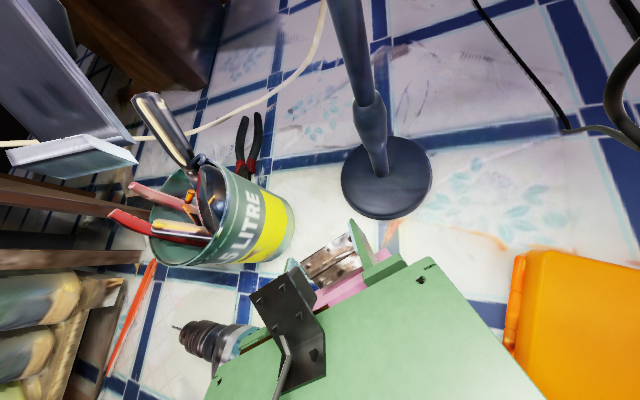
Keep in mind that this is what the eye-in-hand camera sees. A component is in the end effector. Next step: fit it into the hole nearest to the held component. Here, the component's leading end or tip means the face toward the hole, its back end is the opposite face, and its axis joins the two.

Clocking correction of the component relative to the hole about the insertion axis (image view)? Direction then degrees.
CCW 4 deg
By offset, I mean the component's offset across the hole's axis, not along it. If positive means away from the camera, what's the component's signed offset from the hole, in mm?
-8 mm
